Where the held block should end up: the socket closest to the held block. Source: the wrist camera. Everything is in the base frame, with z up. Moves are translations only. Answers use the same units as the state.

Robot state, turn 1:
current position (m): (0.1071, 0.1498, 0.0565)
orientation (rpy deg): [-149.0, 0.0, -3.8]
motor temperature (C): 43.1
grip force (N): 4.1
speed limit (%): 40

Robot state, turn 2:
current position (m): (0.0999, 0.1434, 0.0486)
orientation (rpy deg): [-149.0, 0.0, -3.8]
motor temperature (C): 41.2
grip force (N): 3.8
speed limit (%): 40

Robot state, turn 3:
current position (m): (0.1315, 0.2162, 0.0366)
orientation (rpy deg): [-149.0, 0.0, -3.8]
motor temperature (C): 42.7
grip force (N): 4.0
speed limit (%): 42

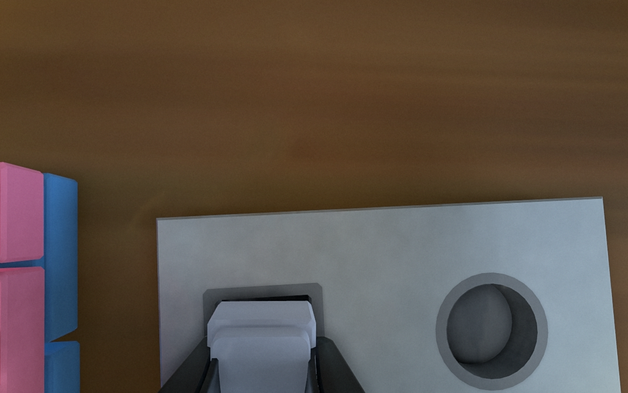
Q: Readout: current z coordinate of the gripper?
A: 0.0366

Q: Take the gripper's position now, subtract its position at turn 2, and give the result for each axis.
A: (0.0316, 0.0728, -0.0120)
